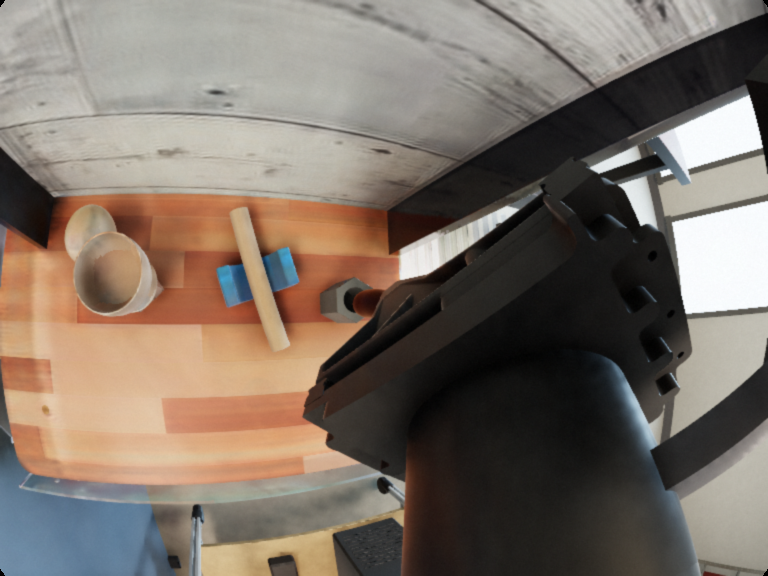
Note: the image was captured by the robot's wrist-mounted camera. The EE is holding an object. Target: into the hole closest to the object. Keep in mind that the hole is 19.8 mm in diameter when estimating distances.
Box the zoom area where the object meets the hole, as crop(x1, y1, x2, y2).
crop(300, 250, 400, 350)
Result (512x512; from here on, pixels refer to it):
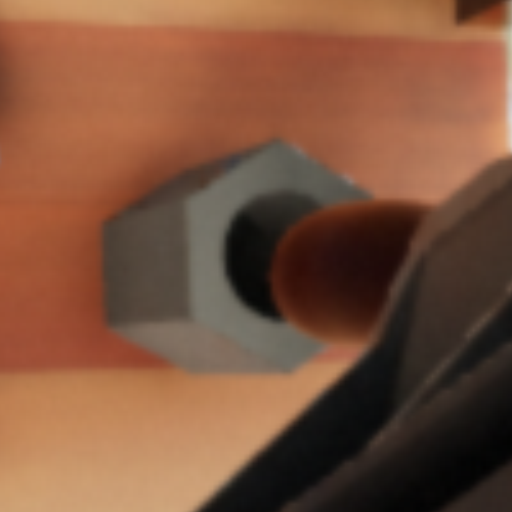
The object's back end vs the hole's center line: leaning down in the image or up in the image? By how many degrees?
2° down
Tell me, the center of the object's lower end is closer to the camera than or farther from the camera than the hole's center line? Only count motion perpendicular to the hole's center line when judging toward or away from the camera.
closer
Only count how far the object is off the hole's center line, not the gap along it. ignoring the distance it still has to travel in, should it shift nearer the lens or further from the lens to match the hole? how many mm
further from the lens, 4.9 mm
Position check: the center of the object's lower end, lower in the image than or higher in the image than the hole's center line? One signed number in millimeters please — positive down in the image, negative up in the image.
3.9
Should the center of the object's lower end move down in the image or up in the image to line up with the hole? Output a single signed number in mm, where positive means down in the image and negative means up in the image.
-3.9
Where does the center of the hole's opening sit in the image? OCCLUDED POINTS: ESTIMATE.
(285, 255)
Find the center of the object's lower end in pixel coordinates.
(328, 276)
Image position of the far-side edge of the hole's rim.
(344, 246)
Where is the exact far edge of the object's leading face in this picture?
(386, 267)
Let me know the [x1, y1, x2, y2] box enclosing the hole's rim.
[223, 189, 345, 321]
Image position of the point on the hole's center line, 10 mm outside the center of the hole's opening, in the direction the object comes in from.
(311, 250)
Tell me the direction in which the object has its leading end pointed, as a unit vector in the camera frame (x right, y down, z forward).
[-0.43, 0.06, 0.90]
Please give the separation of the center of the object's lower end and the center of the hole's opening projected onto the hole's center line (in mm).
25.6
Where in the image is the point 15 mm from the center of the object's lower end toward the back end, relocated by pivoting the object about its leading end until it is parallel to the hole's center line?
(375, 270)
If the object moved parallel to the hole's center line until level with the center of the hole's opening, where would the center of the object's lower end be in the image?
(259, 286)
